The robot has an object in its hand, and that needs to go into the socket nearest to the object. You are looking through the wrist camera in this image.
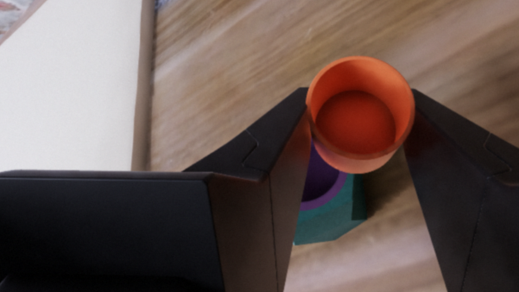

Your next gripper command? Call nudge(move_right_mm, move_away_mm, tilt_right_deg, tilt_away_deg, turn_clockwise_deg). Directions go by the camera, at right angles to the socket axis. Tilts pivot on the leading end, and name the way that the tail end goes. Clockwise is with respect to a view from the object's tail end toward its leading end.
nudge(-19.9, 6.6, 0, 17, 0)
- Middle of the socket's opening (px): (301, 163)
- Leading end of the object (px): (354, 129)
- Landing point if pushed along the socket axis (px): (351, 176)
